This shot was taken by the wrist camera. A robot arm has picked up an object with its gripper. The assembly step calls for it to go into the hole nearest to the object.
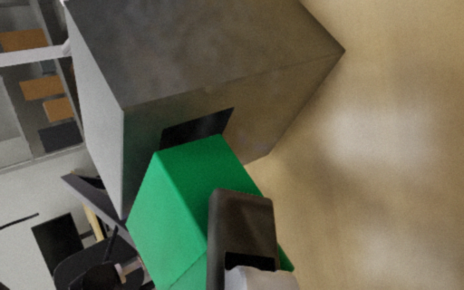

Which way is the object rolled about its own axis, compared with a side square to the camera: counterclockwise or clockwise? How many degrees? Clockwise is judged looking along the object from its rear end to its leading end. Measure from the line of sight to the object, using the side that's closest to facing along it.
Clockwise, 28°
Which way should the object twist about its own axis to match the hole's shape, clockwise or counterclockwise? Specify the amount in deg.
Counterclockwise, 9°
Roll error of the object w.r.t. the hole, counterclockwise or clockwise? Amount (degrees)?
Clockwise, 9°
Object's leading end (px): (168, 183)
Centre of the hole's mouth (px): (187, 158)
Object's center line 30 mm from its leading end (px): (202, 241)
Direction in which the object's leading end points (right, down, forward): [-0.54, -0.77, 0.34]
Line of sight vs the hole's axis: 68°
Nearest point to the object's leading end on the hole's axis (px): (193, 170)
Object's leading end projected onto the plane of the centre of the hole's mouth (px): (162, 170)
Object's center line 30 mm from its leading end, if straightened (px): (201, 241)
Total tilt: 1°
